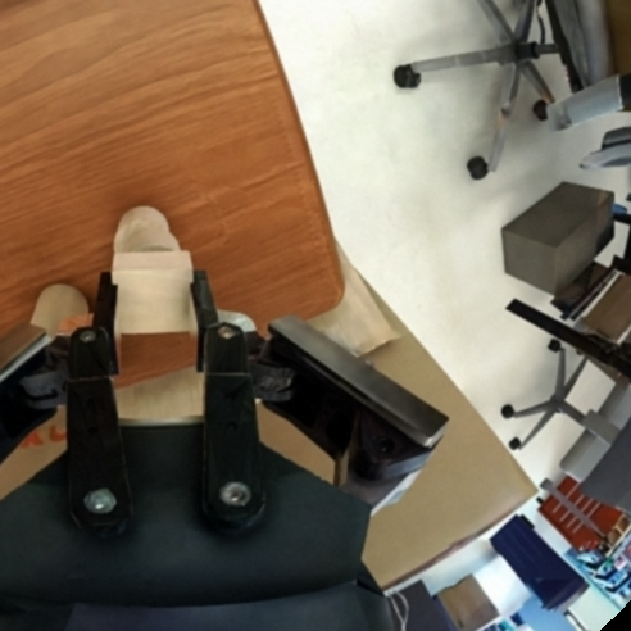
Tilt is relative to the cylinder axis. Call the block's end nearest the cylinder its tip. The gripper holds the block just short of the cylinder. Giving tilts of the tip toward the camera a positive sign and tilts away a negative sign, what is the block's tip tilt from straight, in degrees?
+9.3°

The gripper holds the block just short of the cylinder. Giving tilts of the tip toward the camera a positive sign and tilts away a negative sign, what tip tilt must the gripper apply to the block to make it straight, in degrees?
-9.3°
